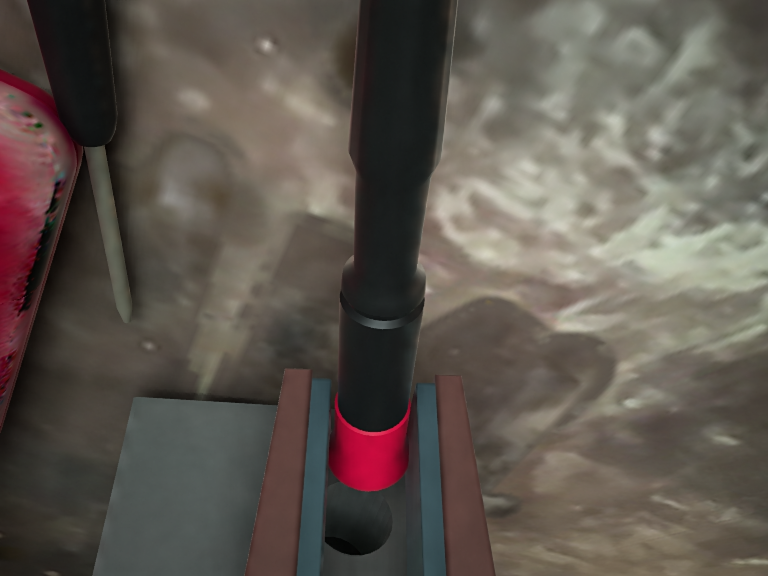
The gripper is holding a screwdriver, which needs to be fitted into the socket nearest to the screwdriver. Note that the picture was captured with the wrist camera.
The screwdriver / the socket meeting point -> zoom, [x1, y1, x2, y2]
[170, 116, 630, 576]
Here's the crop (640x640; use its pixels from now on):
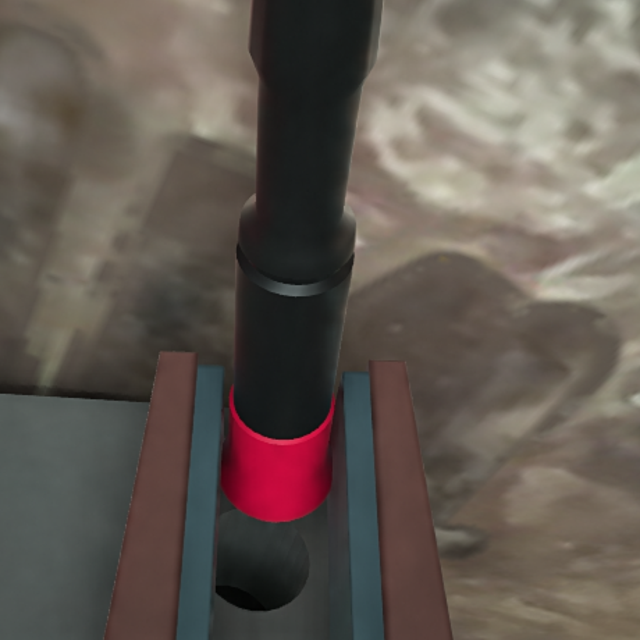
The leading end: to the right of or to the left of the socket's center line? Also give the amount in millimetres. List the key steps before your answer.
Leading end at (275, 471), socket at (255, 556)
Gap along the axis ≈ 19.5 mm
Pushed straight in, it lands at (243, 555)
Its miss has a component of 11.0 px left
Scale that way ≈ 7.28 px/mm
Offset = 11.0 / 7.28 = 1.5 mm
Final answer: 1.5 mm left
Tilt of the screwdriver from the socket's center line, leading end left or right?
right
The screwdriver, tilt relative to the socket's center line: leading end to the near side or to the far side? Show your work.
Leading end at (275, 471)
50 mm back along its center line: (303, 159)
If it were straight, that would be at (402, 139)
The difference has a component of 43.4 px to the near side
At about 6.01 px/mm, that's 43.4 / 6.01 = 7.2 mm
Its tail end leans asin(7.2 / 50) = 8° that way, so its leading end points to the far side
Final answer: far side
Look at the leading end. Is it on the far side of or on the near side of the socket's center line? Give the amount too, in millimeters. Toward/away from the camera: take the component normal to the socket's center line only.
0.5 mm to the near side
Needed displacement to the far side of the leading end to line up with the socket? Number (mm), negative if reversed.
+0.5
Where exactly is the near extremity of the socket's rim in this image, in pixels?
(236, 606)
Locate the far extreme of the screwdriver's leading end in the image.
(293, 424)
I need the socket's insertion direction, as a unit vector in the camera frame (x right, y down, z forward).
[-0.24, 0.75, 0.61]
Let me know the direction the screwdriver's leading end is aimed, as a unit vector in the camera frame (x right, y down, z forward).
[-0.06, 0.71, 0.70]
